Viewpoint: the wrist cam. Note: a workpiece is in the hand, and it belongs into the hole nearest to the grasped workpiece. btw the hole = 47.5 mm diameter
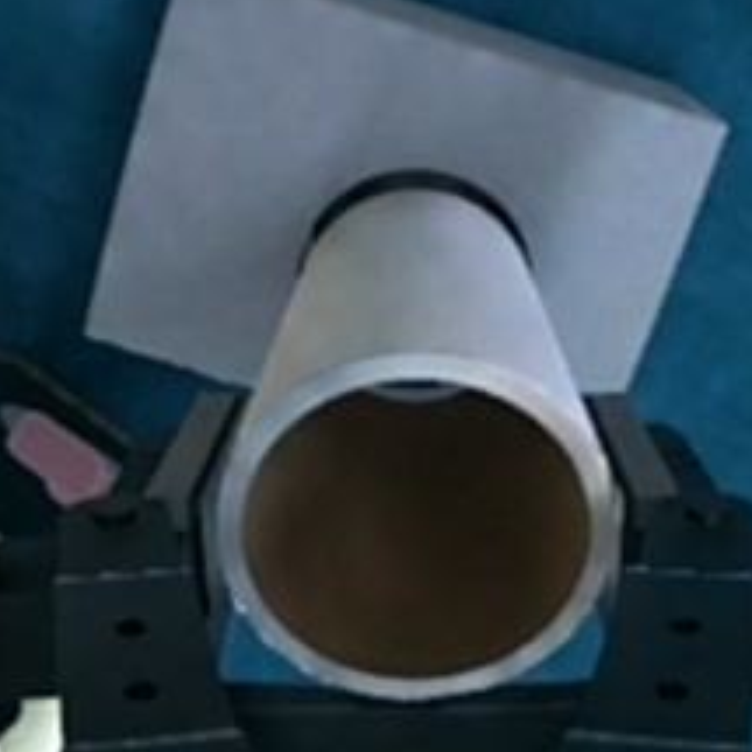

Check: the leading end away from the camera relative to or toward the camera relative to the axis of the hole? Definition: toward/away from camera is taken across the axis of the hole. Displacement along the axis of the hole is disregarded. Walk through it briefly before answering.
Leading end at [415, 306], hole at [414, 283]
Gap along the axis ≈ 4.7 mm
Pushed straight in, it lands at [415, 297]
Its miss has a component of 14.5 px away from the camera
Scale that way ≈ 4.64 px/mm
Offset = 14.5 / 4.64 = 3.1 mm
Answer: away

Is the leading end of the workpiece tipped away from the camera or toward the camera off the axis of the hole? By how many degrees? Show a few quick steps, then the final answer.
If it were straight, the workpiece would be seen about 21° from end-on
It's seen about 16° from end-on
Its rear end leans 21 - 16 = 5° toward the camera, so its leading end points away from the camera
Answer: away, 5°
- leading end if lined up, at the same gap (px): [414, 291]
